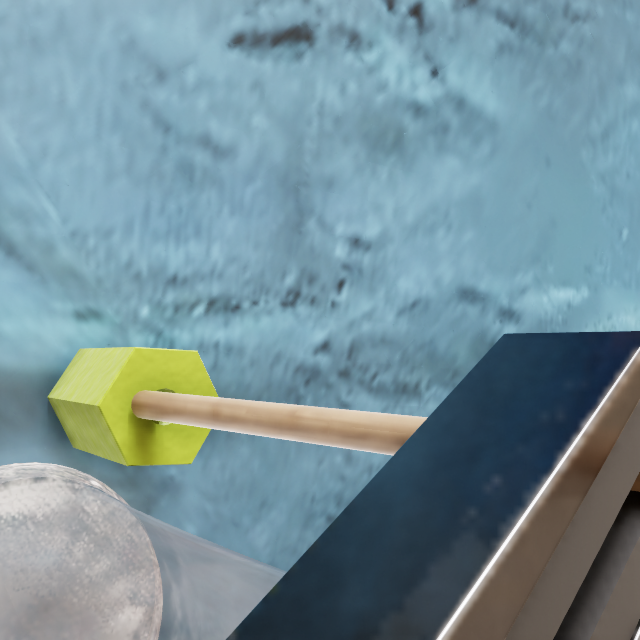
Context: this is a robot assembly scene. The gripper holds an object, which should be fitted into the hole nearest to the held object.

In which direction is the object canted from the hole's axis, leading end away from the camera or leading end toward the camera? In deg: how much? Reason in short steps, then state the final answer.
If it were straight, the object would be seen about 21° from end-on
It's seen about 29° from end-on
Its rear end leans 29 - 21 = 8° away from the camera, so its leading end points toward the camera
Answer: toward, 8°

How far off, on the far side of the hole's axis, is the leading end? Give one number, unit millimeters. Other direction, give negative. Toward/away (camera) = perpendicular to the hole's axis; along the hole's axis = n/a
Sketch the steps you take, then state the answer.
Leading end at (142, 404), hole at (164, 406)
Gap along the axis ≈ 0.7 mm
Pushed straight in, it lands at (141, 404)
Its miss has a component of 23.0 px toward the camera
Scale that way ≈ 3.77 px/mm
Offset = 23.0 / 3.77 = 6.1 mm
Answer: -6.1
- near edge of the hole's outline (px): (146, 404)
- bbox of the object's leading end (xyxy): [130, 390, 154, 418]
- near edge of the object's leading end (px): (130, 402)
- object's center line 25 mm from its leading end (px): (198, 411)
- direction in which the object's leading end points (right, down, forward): [-0.67, 0.02, 0.74]
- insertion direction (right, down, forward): [-0.56, 0.04, 0.83]
